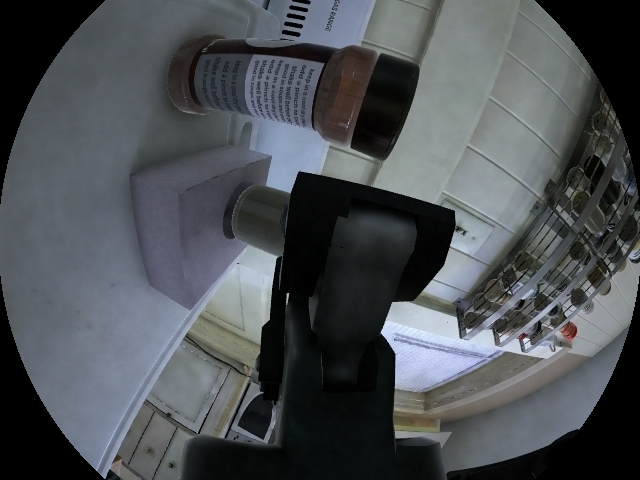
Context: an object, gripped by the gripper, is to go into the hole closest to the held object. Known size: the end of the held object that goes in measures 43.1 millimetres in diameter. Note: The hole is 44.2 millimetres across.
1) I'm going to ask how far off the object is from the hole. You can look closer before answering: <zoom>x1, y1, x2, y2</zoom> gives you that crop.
<zoom>190, 150, 320, 280</zoom>
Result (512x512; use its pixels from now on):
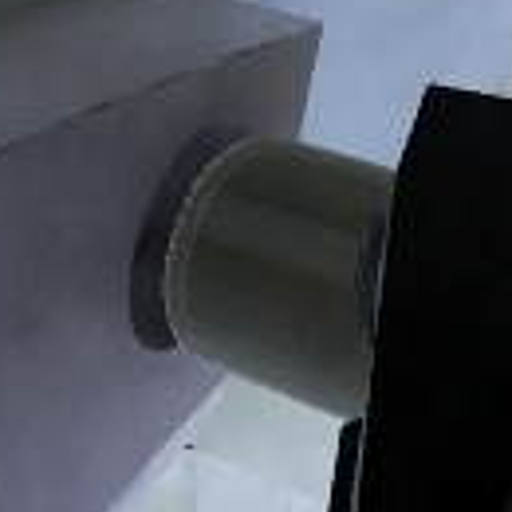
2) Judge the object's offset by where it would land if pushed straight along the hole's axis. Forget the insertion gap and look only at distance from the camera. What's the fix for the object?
Move it toward the camera.
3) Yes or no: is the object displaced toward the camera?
No
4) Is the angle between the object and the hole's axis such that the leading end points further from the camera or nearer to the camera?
further
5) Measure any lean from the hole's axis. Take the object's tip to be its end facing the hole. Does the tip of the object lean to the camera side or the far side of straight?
It leans to the far side, by 8°.
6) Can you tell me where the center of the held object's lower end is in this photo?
x=225, y=244
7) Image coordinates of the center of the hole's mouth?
x=197, y=234
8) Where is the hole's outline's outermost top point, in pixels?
x=242, y=119
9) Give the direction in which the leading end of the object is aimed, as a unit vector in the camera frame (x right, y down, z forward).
[-0.93, -0.33, 0.17]
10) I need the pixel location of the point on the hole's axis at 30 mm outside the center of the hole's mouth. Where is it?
x=349, y=290
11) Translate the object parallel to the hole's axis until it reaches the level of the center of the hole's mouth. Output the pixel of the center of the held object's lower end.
x=208, y=238
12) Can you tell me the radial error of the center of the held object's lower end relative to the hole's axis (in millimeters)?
5.5
